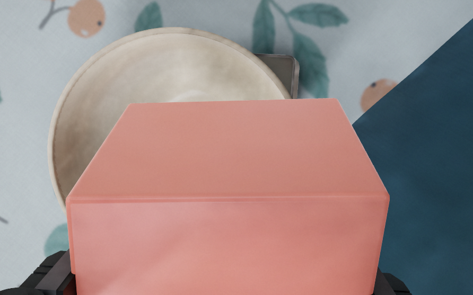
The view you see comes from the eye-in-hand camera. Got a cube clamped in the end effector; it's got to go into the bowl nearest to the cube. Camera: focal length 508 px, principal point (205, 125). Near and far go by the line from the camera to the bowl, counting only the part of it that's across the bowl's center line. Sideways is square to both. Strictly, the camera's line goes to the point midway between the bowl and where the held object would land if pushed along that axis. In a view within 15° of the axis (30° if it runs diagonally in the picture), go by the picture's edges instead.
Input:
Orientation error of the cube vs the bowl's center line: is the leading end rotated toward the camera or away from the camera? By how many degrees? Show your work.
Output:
Leading end at (226, 195)
50 mm back along its center line: (220, 284)
If it were straight, that would be at (211, 255)
The difference has a component of 23.8 px away from the camera
At about 3.37 px/mm, that's 23.8 / 3.37 = 7.1 mm
Its back end leans asin(7.1 / 50) = 8° that way, so its leading end points toward the camera
=> Toward, 8 deg
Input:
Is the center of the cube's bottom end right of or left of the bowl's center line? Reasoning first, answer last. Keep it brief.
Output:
Leading end at (226, 195), bowl at (174, 162)
Gap along the axis ≈ 37.6 mm
Pushed straight in, it lands at (233, 167)
Its miss has a component of 56.1 px right
Scale that way ≈ 2.27 px/mm
Offset = 56.1 / 2.27 = 24.7 mm
=> Right
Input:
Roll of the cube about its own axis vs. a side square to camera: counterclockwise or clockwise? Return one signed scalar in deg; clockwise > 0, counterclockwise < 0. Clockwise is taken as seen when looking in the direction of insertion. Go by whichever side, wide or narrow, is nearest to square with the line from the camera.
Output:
-1
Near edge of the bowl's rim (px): (227, 45)
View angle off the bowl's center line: 18 deg
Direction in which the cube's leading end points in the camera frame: [0.07, -0.36, 0.93]
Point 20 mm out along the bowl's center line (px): (165, 175)
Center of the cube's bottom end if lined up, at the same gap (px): (155, 188)
